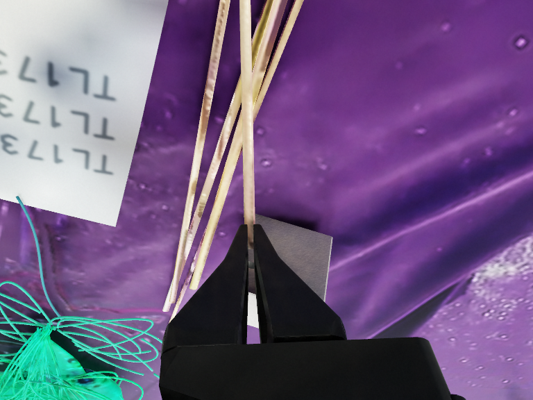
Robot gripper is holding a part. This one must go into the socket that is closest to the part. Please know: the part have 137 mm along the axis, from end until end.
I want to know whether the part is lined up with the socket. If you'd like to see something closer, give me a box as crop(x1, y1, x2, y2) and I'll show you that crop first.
crop(190, 180, 300, 290)
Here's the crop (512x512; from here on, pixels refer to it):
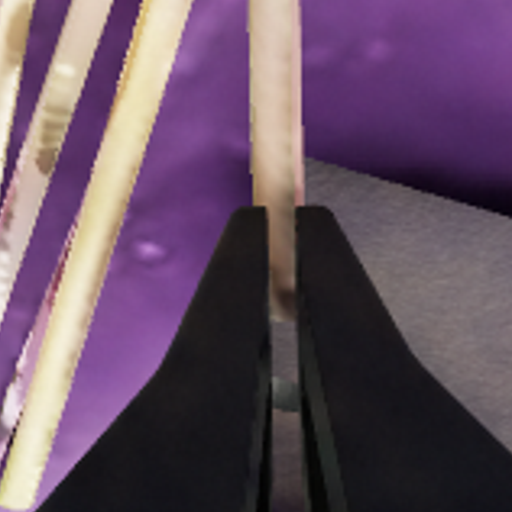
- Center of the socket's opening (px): (281, 394)
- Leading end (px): (280, 311)
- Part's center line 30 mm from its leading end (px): (275, 62)
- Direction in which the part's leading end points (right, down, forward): [-0.01, 0.82, 0.57]
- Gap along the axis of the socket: 11.6 mm
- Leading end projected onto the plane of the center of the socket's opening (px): (260, 390)
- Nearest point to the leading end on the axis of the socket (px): (302, 316)
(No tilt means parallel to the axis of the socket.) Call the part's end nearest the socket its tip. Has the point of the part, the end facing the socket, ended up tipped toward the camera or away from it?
Toward the camera
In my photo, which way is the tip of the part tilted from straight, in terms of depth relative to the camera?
Toward the camera
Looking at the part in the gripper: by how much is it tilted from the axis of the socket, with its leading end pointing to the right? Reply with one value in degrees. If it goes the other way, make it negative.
11
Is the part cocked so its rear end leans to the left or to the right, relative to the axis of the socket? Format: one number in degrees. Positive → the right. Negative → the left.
-11
